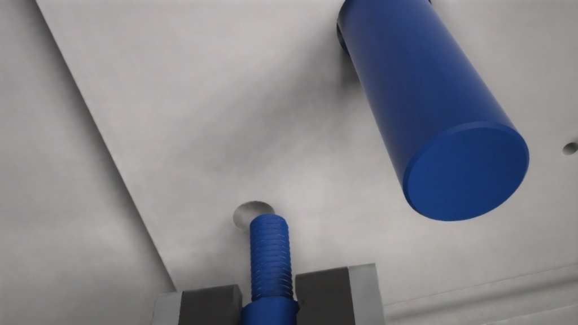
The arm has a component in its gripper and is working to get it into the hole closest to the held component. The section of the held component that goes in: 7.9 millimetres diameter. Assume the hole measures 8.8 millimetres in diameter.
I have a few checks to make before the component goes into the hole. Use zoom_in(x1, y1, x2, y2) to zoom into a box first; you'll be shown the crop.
zoom_in(150, 105, 370, 325)
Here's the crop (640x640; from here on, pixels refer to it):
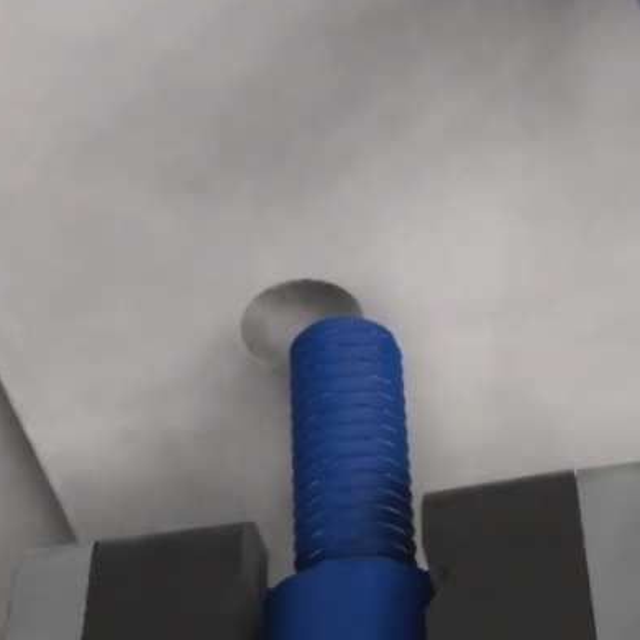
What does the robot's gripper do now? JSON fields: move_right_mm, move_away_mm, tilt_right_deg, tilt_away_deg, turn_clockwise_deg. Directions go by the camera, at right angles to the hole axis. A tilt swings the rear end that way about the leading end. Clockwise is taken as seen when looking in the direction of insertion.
{"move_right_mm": -2.9, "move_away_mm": 1.6, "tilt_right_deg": 3, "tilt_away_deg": -9, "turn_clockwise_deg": 0}
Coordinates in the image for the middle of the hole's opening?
[302, 326]
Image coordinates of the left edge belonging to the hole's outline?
[241, 333]
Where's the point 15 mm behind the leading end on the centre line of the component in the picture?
[354, 537]
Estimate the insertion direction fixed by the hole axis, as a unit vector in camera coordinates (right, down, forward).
[-0.11, -0.62, 0.78]
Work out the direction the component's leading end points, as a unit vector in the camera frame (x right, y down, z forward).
[-0.06, -0.74, 0.67]
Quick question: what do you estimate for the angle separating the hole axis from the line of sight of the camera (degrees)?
43
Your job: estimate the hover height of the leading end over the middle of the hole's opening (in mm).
4.6
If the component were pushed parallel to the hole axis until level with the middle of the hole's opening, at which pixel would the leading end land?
[339, 306]
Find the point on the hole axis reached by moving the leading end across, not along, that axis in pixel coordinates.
[306, 371]
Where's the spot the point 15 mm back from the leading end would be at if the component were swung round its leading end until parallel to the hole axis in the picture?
[365, 513]
